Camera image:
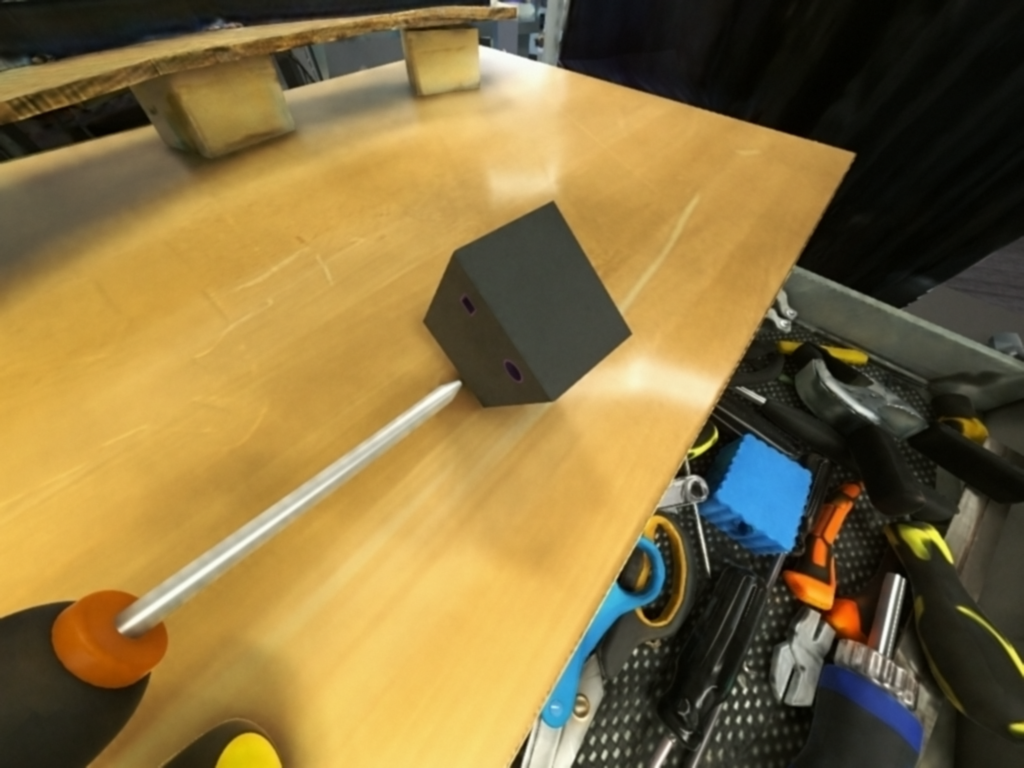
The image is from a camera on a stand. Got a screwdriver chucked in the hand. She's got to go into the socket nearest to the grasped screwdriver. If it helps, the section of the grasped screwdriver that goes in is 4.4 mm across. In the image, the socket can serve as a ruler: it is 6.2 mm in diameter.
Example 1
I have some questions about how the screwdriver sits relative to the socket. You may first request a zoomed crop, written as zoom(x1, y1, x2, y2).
zoom(350, 250, 580, 480)
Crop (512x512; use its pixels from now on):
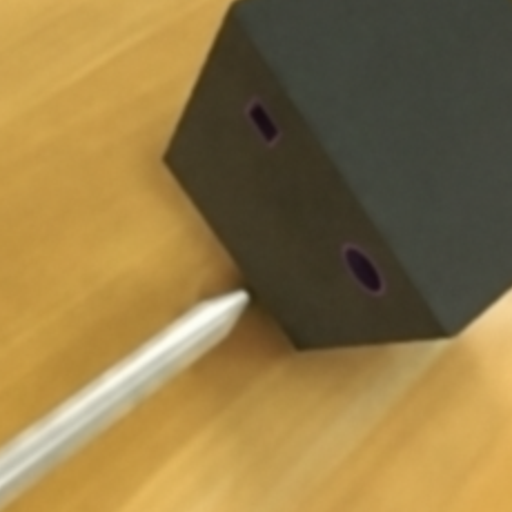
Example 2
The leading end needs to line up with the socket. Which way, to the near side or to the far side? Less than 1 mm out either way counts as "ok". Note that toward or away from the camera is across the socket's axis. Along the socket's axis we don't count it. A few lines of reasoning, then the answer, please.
Leading end at (244, 295), socket at (362, 270)
Gap along the axis ≈ 14.1 mm
Pushed straight in, it lands at (342, 226)
Its miss has a component of 8.7 px to the near side
Scale that way ≈ 3.43 px/mm
Offset = 8.7 / 3.43 = 2.5 mm
Answer: Far side
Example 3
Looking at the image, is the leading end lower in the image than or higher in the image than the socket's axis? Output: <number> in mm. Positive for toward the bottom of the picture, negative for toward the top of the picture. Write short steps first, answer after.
Leading end at (244, 295), socket at (362, 270)
Gap along the axis ≈ 14.1 mm
Pushed straight in, it lands at (342, 226)
Its miss has a component of 47.4 px toward the top of the picture
Scale that way ≈ 8.53 px/mm
Offset = 47.4 / 8.53 = 5.6 mm
Answer: -5.6
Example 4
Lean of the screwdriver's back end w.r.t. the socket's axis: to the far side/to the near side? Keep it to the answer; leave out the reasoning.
Near side
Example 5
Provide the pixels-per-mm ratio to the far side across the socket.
3.3
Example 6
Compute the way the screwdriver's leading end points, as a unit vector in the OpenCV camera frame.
[0.66, -0.56, 0.50]
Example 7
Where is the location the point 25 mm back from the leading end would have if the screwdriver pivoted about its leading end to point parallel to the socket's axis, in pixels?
(33, 446)
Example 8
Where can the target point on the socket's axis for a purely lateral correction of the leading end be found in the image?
(270, 339)
